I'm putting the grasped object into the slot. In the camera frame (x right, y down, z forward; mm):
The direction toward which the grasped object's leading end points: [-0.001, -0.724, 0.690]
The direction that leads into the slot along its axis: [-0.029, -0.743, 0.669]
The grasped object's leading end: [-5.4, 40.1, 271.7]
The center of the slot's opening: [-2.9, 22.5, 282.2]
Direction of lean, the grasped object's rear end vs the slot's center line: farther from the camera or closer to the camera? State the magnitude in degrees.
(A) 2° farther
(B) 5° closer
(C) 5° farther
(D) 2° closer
D
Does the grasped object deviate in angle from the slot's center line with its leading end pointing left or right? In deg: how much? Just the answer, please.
Right, 2°
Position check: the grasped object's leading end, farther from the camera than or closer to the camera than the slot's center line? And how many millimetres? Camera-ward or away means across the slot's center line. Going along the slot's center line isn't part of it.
Farther, 4 mm
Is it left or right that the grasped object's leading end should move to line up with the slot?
Right
